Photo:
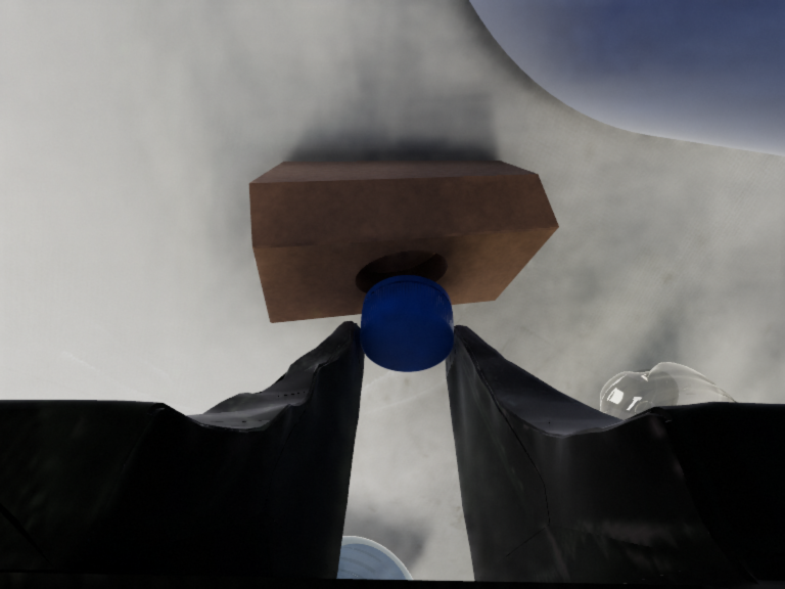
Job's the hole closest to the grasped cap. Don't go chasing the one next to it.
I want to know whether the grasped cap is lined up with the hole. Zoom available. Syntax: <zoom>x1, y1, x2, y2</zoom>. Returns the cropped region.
<zoom>300, 220, 460, 380</zoom>
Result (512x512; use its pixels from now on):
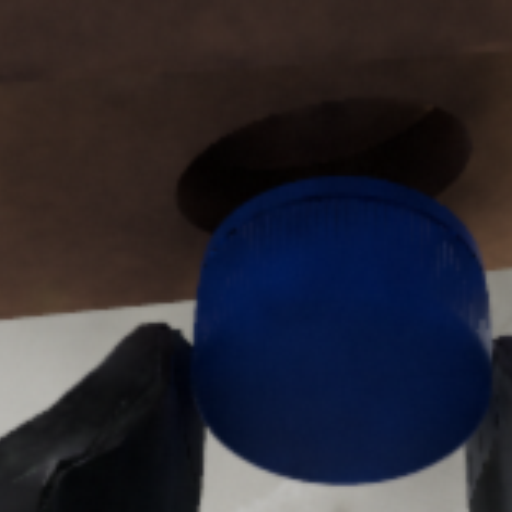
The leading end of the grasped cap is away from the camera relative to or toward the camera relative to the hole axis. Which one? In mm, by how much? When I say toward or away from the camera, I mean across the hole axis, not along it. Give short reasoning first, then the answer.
Leading end at [341, 283], hole at [324, 177]
Gap along the axis ≈ 8.9 mm
Pushed straight in, it lands at [325, 207]
Its miss has a component of 29.8 px away from the camera
Scale that way ≈ 4.22 px/mm
Offset = 29.8 / 4.22 = 7.1 mm
Final answer: Away, 7.1 mm
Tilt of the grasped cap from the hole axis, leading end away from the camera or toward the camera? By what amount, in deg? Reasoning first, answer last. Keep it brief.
If it were straight, the grasped cap would be seen about 68° from end-on
It's seen about 45° from end-on
Its tail end leans 68 - 45 = 23° toward the camera, so its leading end points away from the camera
Final answer: Away, 23°
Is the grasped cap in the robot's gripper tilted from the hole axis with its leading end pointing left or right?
Right
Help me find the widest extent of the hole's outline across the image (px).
301 px
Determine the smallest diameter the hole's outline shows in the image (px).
134 px
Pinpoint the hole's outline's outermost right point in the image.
[472, 146]
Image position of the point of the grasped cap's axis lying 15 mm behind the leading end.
[342, 395]
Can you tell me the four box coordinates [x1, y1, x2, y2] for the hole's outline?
[176, 98, 472, 243]
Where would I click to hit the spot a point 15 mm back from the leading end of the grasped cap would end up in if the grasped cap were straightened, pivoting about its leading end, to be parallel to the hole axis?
[371, 422]
